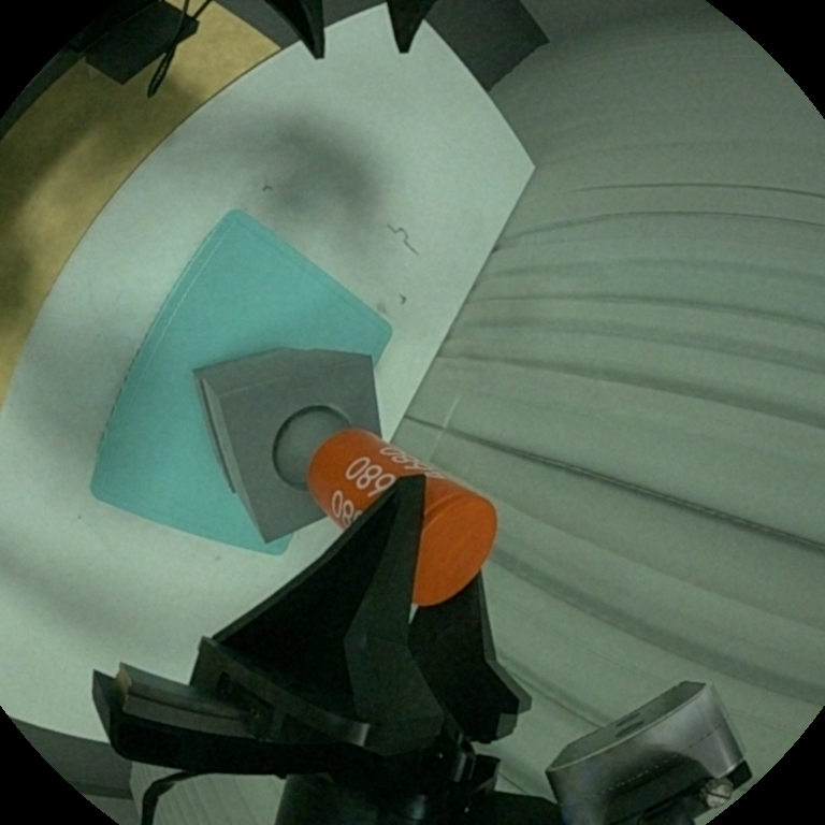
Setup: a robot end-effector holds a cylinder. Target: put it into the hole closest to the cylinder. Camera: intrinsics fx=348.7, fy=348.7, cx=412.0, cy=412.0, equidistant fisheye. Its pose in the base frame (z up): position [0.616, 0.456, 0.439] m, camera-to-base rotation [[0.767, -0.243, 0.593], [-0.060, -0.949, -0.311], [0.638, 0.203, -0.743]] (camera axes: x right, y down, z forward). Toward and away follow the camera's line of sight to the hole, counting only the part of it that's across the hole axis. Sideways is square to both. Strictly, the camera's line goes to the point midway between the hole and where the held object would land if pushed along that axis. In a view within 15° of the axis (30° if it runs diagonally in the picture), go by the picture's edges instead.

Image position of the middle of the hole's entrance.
[315, 449]
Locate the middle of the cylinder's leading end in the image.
[348, 471]
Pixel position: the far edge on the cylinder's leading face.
[376, 489]
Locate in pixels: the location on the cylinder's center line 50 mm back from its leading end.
[405, 517]
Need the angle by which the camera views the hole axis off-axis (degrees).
30°
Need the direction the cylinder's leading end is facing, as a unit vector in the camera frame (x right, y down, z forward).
[-0.60, -0.25, 0.76]
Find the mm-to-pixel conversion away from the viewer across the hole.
1.5
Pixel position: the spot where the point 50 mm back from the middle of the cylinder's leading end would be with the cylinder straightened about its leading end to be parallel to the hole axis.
[410, 511]
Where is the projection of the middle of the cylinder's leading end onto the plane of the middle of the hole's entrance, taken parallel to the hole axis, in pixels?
[326, 456]
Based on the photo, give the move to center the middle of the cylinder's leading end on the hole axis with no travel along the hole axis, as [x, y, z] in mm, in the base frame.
[-5.8, 5.7, 0.0]
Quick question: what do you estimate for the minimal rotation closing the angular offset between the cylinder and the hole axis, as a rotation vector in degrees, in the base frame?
[-2, 3, 0]
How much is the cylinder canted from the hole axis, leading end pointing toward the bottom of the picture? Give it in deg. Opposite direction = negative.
-4
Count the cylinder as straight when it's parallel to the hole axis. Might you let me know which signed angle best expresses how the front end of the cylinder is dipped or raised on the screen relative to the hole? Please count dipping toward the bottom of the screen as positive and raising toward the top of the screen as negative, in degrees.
-4°
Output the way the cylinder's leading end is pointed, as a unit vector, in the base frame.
[0.05, 0.04, -1.00]
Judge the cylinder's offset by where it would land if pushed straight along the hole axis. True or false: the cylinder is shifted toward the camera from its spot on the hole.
False
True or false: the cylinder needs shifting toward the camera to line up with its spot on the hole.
True
